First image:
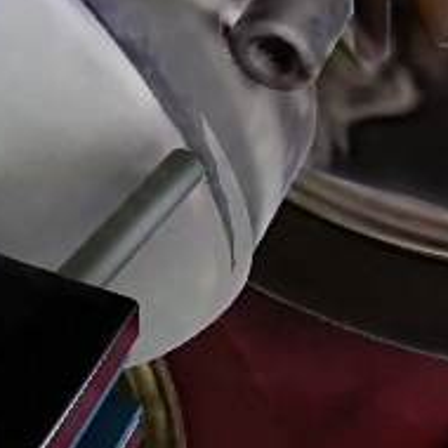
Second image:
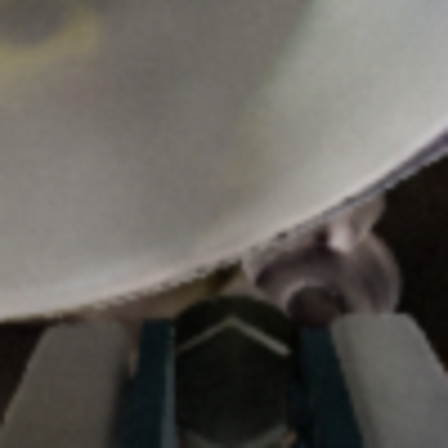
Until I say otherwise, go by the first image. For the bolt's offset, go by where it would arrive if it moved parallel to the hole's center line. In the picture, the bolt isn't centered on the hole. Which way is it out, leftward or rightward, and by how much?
Leftward, 1.6 mm
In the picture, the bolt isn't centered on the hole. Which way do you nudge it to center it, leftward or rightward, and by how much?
Rightward, 1.6 mm
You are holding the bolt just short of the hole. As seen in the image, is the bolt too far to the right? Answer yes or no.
No
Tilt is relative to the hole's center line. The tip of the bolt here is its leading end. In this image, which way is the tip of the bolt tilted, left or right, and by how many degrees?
Right, 6 degrees
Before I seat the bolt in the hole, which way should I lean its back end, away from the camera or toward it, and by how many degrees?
Away from the camera, by 9 degrees.
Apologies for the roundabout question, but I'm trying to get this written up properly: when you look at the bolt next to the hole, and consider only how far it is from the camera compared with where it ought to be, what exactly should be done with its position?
Move it closer to the camera
